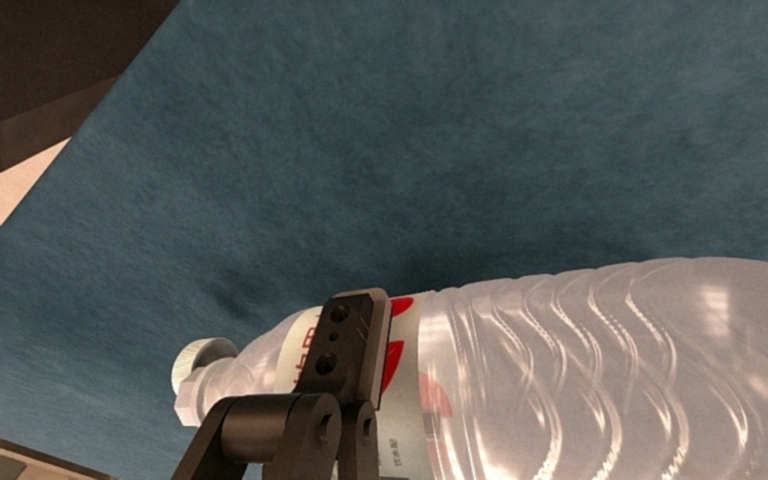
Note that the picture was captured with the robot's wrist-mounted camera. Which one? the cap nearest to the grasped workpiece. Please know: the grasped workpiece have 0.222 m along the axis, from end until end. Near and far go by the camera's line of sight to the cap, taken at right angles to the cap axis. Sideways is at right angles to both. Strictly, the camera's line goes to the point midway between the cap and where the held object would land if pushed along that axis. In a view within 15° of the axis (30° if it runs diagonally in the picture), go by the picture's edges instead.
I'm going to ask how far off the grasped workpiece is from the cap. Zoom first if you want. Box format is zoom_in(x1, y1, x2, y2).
zoom_in(60, 230, 310, 480)
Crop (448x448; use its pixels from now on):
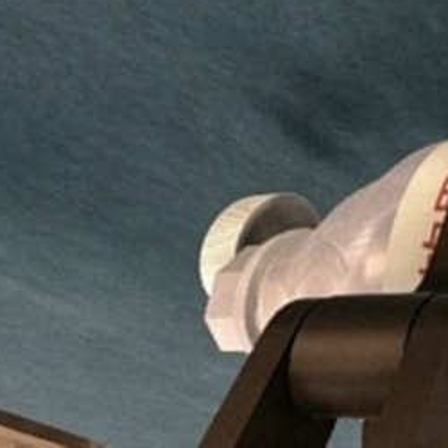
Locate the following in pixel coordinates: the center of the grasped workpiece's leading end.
[250, 297]
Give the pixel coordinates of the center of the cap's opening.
[282, 249]
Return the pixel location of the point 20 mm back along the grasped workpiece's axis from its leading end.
[309, 295]
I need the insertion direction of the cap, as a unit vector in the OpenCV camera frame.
[-0.94, 0.15, 0.32]
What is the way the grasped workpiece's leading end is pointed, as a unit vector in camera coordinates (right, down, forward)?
[-0.93, 0.18, 0.31]
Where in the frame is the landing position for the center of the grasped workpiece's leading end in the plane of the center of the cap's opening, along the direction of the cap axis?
[243, 297]
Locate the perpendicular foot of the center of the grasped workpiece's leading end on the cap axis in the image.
[288, 249]
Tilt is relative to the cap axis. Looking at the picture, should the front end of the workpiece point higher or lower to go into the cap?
higher
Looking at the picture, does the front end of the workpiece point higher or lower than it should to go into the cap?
lower
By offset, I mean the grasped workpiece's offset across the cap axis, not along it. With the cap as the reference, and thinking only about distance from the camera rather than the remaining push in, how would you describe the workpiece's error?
Closer to the camera than the target
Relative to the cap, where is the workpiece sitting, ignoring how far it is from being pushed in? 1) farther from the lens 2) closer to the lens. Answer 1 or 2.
2
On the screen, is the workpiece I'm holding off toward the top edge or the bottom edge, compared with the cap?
bottom
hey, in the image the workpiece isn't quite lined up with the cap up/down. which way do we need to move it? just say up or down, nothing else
up
